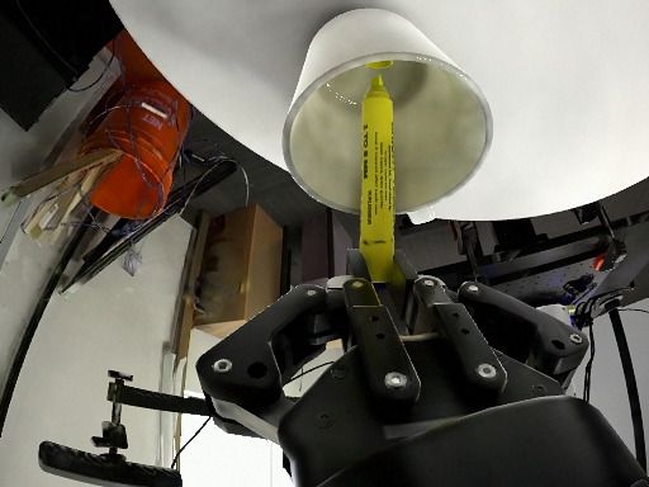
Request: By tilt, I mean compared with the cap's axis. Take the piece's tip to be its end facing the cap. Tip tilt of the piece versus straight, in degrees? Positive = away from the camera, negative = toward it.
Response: +2°
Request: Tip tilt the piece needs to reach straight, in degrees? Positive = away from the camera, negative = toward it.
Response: -2°
